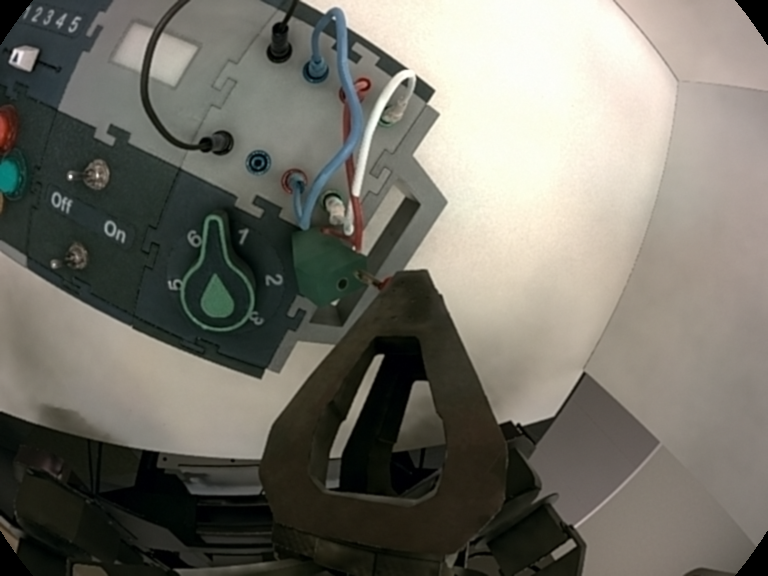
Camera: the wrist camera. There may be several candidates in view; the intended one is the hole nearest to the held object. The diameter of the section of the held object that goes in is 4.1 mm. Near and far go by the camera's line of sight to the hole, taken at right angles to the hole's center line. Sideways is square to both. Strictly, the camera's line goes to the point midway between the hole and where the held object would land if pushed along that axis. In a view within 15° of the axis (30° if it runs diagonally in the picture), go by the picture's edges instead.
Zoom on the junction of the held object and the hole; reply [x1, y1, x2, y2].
[310, 220, 410, 320]
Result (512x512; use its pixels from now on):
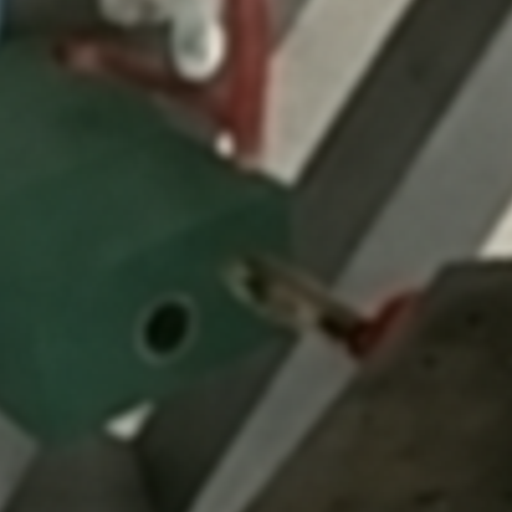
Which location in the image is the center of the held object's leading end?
[230, 264]
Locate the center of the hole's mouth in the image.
[167, 328]
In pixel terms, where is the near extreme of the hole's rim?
[147, 317]
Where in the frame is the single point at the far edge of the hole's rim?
[187, 339]
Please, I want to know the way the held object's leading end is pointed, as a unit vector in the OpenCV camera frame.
[-0.70, -0.41, 0.58]
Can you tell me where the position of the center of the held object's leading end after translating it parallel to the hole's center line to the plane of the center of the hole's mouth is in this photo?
[213, 254]
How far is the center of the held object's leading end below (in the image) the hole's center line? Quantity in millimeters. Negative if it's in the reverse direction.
-7
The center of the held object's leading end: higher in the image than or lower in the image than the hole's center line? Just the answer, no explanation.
Higher
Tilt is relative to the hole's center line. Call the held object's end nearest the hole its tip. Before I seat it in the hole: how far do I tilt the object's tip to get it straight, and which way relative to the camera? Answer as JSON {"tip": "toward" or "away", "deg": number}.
{"tip": "away", "deg": 3}
